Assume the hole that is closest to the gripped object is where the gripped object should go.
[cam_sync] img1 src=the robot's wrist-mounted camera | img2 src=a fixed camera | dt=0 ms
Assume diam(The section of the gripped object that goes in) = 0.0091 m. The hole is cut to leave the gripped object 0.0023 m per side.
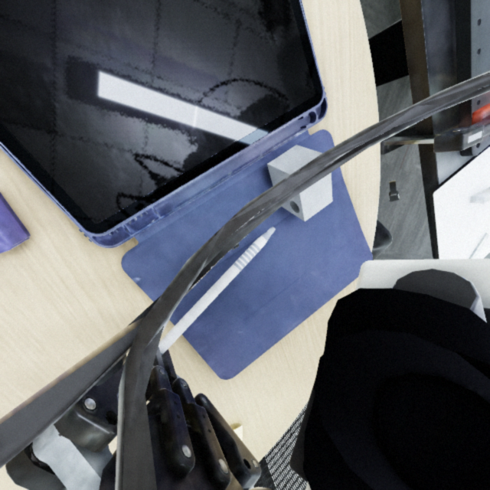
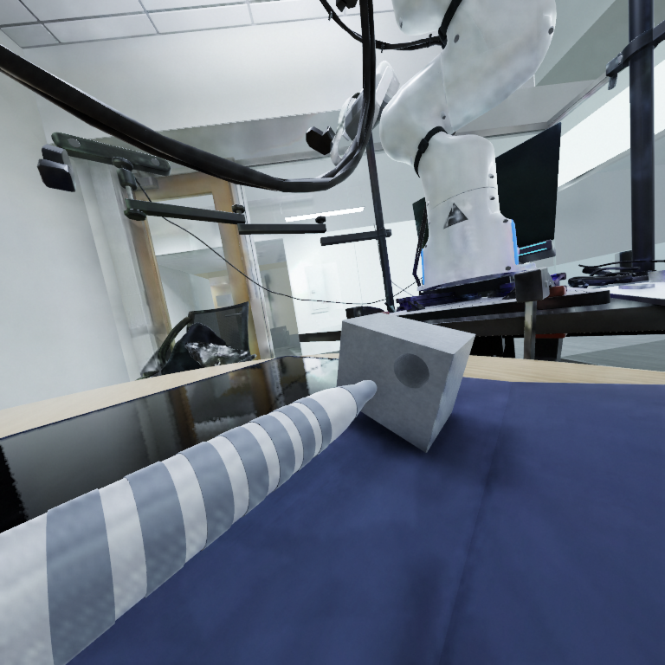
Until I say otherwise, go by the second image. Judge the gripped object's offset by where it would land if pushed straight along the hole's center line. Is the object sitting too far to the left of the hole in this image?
No
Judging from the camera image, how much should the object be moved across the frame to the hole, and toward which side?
1.4 mm toward the left
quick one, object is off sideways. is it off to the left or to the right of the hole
to the right
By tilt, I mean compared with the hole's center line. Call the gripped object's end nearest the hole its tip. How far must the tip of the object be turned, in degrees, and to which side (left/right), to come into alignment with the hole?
7 degrees, right
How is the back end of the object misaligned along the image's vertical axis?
Tilted up
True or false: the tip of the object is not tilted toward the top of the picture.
True
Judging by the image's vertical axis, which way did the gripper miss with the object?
Up
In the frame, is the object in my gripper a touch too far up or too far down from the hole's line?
up
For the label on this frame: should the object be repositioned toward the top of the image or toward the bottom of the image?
Bottom
